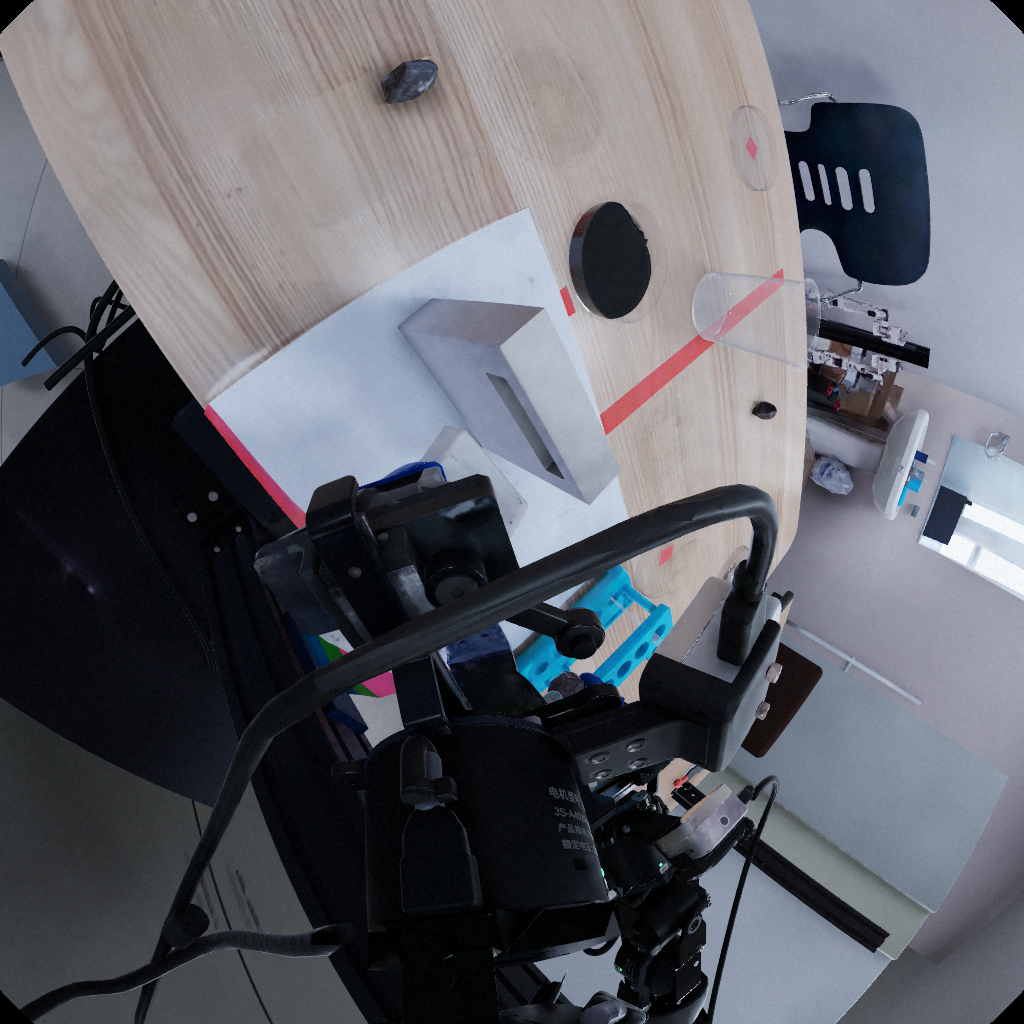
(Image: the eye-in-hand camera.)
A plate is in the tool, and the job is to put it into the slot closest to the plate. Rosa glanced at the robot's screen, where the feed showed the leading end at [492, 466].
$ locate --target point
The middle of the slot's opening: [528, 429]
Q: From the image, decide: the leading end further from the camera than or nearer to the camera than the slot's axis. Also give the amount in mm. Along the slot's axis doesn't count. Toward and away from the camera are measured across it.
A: further, 11 mm
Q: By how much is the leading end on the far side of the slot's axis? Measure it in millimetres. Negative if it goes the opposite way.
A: 11
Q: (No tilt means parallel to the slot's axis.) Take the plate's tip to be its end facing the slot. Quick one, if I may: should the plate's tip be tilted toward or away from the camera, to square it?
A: Toward
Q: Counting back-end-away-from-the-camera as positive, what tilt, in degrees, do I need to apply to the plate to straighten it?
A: 7.1 degrees
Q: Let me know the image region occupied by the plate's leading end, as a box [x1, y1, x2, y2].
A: [447, 422, 531, 505]
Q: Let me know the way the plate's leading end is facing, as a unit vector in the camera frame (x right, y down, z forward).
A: [0.51, -0.82, 0.27]
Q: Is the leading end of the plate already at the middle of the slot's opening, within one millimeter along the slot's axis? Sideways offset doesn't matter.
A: no
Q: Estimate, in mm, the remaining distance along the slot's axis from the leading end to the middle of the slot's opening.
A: 21 mm
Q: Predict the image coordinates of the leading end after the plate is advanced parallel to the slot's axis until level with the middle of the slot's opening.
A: [523, 435]
